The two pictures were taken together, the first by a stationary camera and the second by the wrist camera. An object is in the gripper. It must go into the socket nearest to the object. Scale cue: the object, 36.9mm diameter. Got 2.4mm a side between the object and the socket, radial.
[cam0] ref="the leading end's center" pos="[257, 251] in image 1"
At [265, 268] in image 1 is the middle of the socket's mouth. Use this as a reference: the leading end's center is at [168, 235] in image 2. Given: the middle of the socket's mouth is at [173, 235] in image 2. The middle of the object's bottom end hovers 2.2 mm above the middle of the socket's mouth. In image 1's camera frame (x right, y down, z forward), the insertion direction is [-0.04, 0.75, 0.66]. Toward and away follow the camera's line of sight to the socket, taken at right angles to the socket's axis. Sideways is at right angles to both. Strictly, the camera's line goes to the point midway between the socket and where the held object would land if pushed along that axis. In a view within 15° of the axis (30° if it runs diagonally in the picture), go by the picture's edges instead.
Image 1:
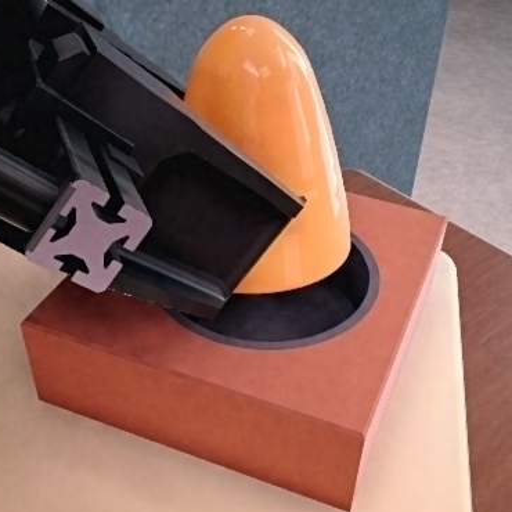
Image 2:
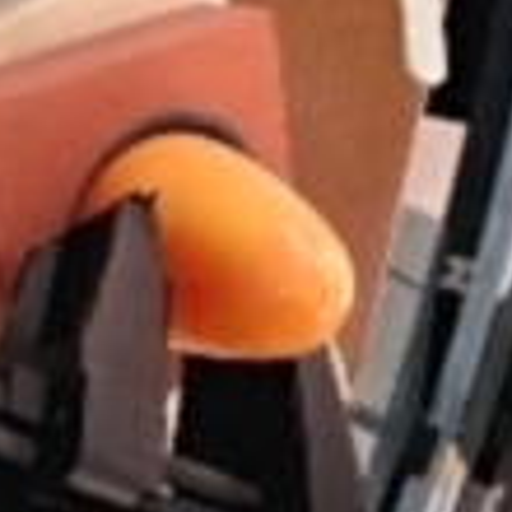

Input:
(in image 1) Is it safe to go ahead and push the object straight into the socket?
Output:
No. Tilt the object's rear end 3.8° right and 8.1° closer to the camera, pivoting on its leading end. Shift the object 3 mm closer to the camera. Then push it straight in.
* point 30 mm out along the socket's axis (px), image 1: [272, 133]
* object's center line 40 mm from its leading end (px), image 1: [250, 47]
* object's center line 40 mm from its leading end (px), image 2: [307, 296]
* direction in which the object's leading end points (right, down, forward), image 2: [-0.49, -0.09, 0.87]
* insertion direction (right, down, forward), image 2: [-0.60, -0.16, 0.79]
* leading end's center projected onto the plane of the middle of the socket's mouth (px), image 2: [160, 231]
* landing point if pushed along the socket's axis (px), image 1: [257, 259]
